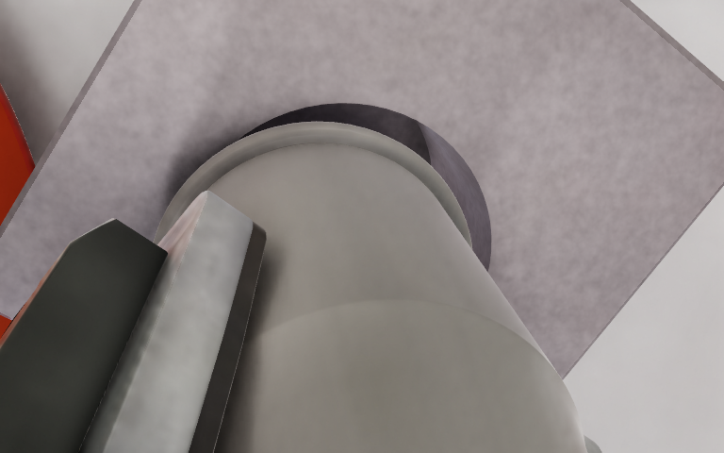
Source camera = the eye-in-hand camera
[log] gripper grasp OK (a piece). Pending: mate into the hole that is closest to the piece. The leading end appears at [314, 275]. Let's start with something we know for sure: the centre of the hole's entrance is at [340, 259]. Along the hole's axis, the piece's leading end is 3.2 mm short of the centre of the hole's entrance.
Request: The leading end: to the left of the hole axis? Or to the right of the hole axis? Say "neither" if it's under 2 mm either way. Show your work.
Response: Leading end at [314, 275], hole at [340, 259]
Gap along the axis ≈ 3.2 mm
Pushed straight in, it lands at [312, 266]
Its miss has a component of 28.6 px left
Scale that way ≈ 6.63 px/mm
Offset = 28.6 / 6.63 = 4.3 mm
Answer: left
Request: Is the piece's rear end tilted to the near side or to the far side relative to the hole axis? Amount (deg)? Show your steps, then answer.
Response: Leading end at [314, 275]
30 mm back along its center line: [343, 386]
If it were straight, that would be at [342, 388]
The difference has a component of 1.6 px to the near side
At about 7.84 px/mm, that's 1.6 / 7.84 = 0.2 mm
Its rear end leans asin(0.2 / 30) = 0° that way
Answer: 0 degrees
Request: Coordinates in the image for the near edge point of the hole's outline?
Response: [297, 109]
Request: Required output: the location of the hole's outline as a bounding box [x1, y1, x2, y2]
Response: [178, 103, 490, 395]
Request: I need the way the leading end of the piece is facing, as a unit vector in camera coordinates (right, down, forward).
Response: [-0.16, -0.34, 0.93]
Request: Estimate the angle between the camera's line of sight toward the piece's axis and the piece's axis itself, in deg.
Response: 24 degrees
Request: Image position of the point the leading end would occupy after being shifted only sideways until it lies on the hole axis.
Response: [343, 268]
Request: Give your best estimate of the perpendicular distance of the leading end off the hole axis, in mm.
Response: 4.3 mm
